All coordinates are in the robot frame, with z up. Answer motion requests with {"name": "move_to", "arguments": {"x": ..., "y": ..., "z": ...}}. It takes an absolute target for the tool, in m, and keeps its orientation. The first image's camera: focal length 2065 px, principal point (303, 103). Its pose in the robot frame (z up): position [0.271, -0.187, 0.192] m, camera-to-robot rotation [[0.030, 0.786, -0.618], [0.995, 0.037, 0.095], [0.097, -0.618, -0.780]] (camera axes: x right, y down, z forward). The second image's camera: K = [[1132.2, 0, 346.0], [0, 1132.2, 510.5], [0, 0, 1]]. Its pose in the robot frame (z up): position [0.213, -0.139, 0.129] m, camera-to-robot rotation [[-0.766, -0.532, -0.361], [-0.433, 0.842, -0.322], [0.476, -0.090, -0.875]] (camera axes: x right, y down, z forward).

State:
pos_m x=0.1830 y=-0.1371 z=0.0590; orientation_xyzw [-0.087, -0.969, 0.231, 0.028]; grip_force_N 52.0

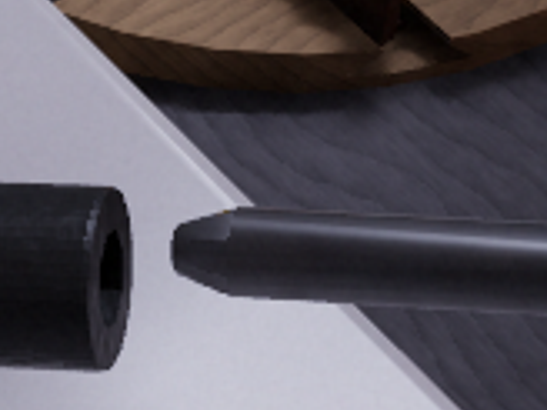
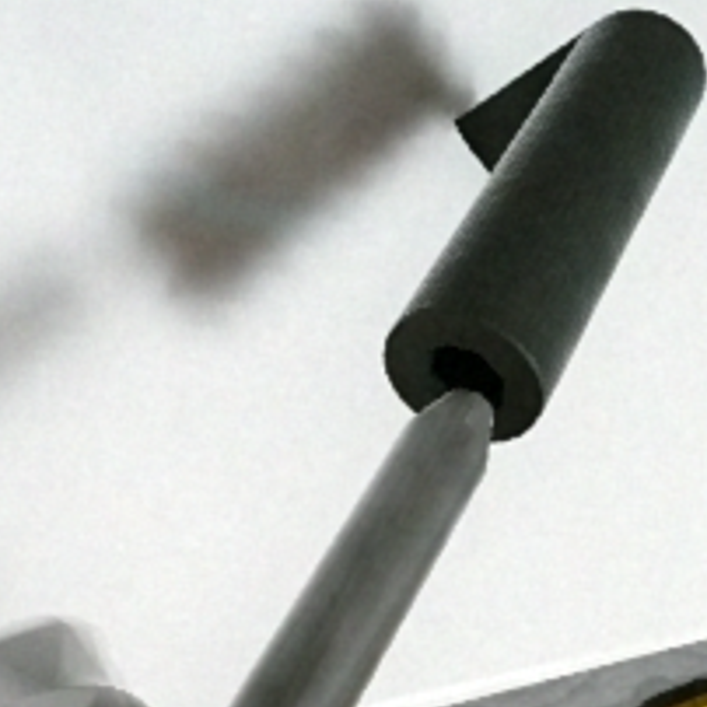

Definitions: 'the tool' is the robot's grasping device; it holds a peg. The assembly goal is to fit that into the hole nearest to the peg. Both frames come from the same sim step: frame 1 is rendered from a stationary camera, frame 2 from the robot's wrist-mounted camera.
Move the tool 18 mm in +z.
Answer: {"name": "move_to", "arguments": {"x": 0.1830, "y": -0.1371, "z": 0.0770}}
